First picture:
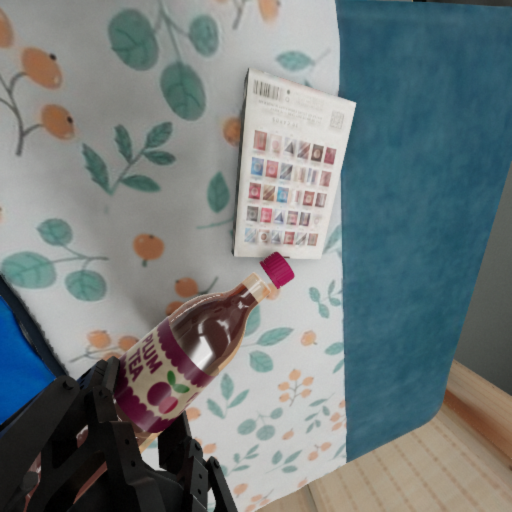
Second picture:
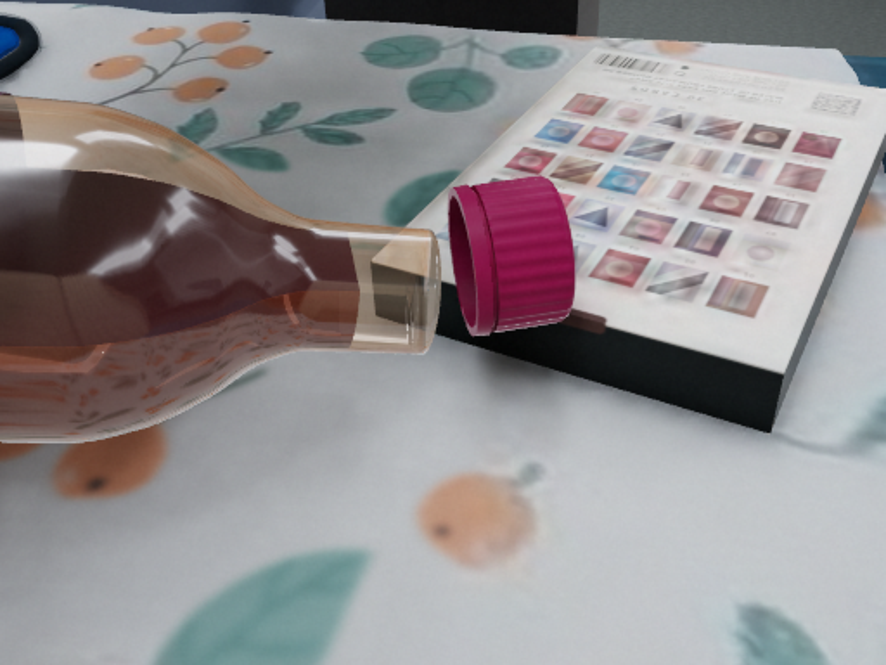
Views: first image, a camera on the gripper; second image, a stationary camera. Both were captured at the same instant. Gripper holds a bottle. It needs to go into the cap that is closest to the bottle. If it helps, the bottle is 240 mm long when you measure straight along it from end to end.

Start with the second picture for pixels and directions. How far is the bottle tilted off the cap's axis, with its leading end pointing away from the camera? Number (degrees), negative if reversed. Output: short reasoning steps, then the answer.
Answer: If it were straight, the bottle would be seen about 83° from end-on
It's seen about 75° from end-on
Its back end leans 83 - 75 = 8° toward the camera, so its leading end points away from the camera
Answer: 8
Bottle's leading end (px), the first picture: (261, 282)
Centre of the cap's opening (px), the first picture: (268, 275)
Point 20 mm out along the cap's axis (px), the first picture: (251, 288)
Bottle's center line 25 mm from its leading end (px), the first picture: (242, 300)
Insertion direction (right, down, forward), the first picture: [0.82, -0.58, 0.02]
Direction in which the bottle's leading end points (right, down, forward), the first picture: [0.73, -0.63, 0.25]
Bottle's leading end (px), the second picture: (425, 292)
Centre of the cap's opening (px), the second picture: (462, 262)
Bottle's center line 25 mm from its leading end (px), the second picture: (301, 285)
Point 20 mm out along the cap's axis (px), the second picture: (365, 277)
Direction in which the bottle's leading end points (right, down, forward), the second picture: [0.96, 0.04, 0.27]
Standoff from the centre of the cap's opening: 8.6 mm
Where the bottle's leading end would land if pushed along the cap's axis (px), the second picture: (467, 285)
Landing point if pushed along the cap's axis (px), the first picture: (269, 276)
